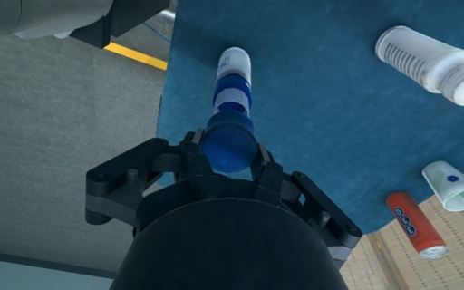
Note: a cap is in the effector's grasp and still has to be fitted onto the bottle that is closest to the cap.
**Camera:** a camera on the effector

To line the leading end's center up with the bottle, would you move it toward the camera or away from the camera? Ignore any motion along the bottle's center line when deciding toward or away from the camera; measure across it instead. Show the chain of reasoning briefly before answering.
Leading end at (230, 132), bottle at (231, 116)
Gap along the axis ≈ 33.7 mm
Pushed straight on, it lands at (231, 113)
Its miss has a component of 2.5 px toward the camera
Scale that way ≈ 0.8 px/mm
Offset = 2.5 / 0.8 = 3.1 mm
Answer: Away

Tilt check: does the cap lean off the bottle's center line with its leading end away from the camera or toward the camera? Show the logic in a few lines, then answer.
If it were straight, the cap would be seen about 36° from end-on
It's seen about 30° from end-on
Its tail end leans 36 - 30 = 6° toward the camera, so its leading end points away from the camera
Answer: Away

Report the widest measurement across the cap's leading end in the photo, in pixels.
49 px

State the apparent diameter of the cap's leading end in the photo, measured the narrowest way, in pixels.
43 px

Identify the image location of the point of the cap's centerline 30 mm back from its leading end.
(228, 150)

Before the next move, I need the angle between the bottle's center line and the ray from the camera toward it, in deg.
32 deg

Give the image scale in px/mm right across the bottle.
0.9

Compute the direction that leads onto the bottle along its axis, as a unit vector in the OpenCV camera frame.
[0.03, -0.63, 0.77]
